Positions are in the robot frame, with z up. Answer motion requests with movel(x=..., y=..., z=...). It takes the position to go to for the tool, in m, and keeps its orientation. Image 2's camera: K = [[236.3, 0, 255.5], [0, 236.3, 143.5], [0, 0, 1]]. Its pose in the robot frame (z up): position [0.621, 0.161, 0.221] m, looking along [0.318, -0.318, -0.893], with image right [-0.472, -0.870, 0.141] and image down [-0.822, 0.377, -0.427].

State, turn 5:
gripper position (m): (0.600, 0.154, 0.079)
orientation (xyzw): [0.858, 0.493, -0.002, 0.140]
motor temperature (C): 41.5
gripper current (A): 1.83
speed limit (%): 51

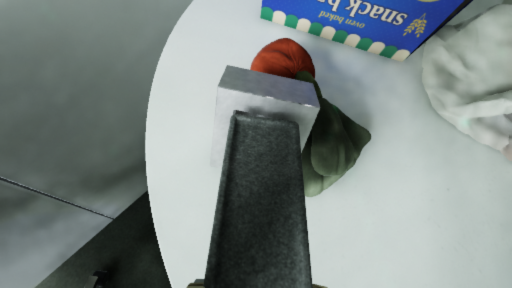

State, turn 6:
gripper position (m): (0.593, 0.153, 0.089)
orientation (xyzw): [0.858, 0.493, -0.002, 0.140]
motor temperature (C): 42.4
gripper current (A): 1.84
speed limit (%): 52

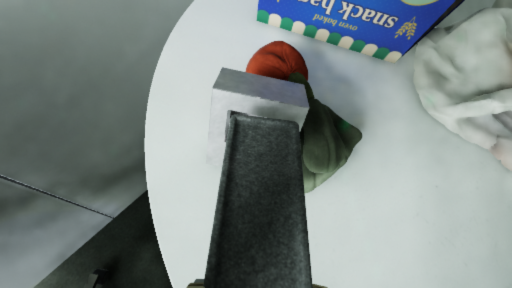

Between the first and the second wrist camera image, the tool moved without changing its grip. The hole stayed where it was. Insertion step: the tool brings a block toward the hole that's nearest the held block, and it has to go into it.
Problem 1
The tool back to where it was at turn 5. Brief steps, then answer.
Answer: Now at (0.593, 0.153, 0.089)
Move by (0.007, 0.001, -0.010)
x: 0.593 + 0.007 = 0.600
y: 0.153 + 0.001 = 0.154
z: 0.089 - 0.010 = 0.079
Answer: movel(x=0.600, y=0.154, z=0.079)

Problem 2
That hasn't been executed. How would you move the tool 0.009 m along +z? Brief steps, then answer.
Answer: Now at (0.593, 0.153, 0.089)
Move by (0.000, 0.000, 0.009)
x: 0.593 + 0.000 = 0.593
y: 0.153 + 0.000 = 0.153
z: 0.089 + 0.009 = 0.098
Answer: movel(x=0.593, y=0.153, z=0.098)
